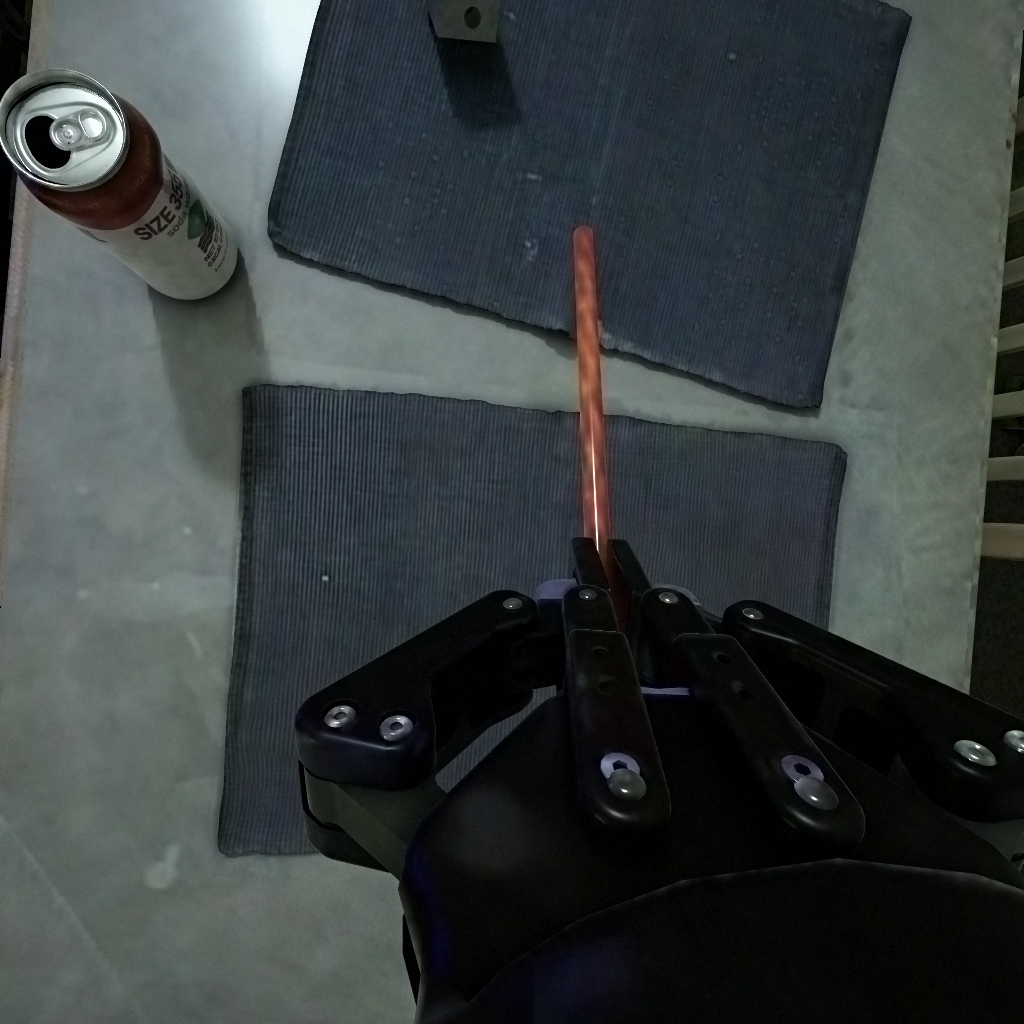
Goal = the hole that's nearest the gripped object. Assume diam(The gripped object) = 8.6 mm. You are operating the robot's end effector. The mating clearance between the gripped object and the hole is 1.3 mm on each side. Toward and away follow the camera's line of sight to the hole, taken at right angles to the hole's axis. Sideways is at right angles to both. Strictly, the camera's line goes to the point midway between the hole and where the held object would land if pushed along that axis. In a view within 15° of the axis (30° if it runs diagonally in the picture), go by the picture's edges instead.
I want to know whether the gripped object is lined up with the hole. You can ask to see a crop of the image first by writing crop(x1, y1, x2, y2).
crop(350, 0, 720, 370)
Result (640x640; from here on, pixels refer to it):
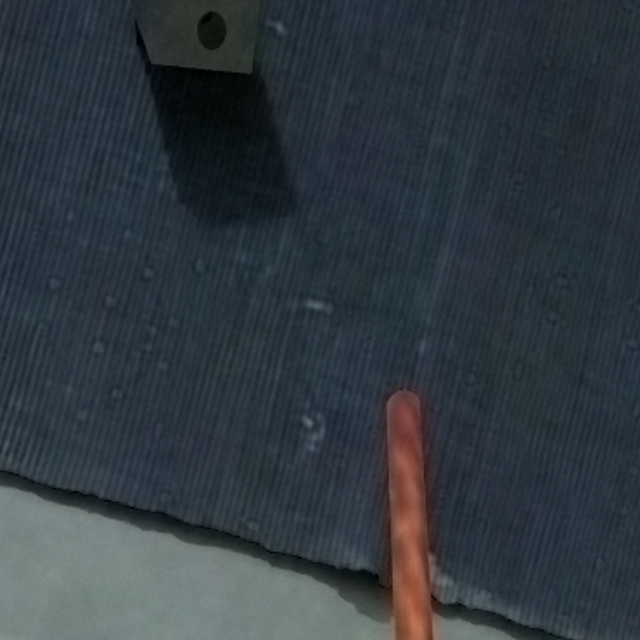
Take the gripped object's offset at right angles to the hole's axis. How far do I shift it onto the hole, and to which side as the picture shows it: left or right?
7.3 mm to the left
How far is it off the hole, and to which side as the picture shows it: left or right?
7.3 mm to the right
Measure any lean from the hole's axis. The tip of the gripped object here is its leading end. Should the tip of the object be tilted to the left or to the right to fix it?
The tip should be tilted to the left.
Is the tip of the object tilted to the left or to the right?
The tip is tilted to the right.
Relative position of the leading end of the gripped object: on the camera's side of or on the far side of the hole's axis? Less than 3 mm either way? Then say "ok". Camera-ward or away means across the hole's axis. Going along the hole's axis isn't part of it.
ok
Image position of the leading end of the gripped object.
(403, 404)
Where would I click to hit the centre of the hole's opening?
(211, 31)
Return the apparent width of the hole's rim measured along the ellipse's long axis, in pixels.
39 px
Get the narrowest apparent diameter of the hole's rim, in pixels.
29 px
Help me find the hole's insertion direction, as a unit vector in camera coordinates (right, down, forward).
[-0.23, -0.87, 0.44]
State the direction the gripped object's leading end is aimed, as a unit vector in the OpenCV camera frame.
[0.03, -0.91, 0.42]
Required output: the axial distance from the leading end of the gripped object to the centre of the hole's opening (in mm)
228.3 mm
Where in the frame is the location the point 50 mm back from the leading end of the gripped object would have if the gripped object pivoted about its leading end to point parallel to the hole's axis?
(463, 537)
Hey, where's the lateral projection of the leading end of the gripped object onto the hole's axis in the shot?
(378, 421)
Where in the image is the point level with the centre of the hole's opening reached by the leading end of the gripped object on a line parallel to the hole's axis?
(227, 16)
